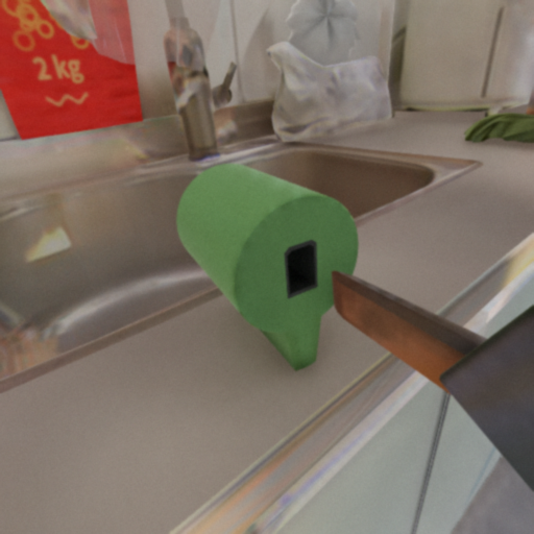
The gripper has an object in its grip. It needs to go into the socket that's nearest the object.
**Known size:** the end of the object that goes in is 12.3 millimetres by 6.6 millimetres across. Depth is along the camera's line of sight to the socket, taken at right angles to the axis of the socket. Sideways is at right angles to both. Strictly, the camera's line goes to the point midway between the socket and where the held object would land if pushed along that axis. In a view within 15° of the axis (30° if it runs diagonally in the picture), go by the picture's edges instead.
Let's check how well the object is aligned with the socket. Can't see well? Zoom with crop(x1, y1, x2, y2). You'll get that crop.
crop(200, 180, 440, 420)
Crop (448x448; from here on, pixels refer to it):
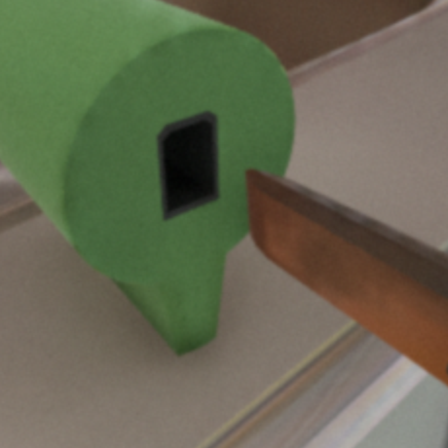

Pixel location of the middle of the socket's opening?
(189, 165)

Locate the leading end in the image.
(247, 199)

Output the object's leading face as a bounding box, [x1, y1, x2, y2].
[240, 164, 253, 233]

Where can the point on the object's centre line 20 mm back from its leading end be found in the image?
(339, 253)

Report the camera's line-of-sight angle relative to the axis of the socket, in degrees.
43

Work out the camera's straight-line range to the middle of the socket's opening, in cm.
11.8 cm

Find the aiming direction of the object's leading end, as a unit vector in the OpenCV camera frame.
[-0.46, -0.31, 0.83]

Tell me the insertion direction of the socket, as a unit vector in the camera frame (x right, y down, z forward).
[-0.48, -0.39, 0.78]

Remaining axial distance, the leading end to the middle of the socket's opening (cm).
1.83 cm

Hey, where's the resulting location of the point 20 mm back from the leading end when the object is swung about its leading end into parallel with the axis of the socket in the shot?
(340, 264)

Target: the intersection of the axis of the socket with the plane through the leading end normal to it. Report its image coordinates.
(253, 210)

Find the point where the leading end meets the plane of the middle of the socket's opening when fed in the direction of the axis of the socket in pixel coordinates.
(183, 155)

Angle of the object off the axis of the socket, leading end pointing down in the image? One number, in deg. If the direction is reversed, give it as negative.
3

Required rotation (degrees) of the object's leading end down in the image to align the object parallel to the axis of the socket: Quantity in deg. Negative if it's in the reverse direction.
-3

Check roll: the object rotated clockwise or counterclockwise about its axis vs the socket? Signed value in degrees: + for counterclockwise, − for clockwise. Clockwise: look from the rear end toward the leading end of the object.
0

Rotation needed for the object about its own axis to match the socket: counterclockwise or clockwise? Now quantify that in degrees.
0°

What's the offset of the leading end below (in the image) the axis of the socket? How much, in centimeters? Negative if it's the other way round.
-0.09

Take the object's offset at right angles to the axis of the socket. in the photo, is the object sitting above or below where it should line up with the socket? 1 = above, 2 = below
1

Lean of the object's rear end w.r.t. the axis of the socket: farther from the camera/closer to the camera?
Closer

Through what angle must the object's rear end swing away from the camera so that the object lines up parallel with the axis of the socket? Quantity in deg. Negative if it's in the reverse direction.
5

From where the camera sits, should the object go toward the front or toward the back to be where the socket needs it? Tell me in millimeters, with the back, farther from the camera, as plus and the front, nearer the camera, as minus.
+2.7 mm
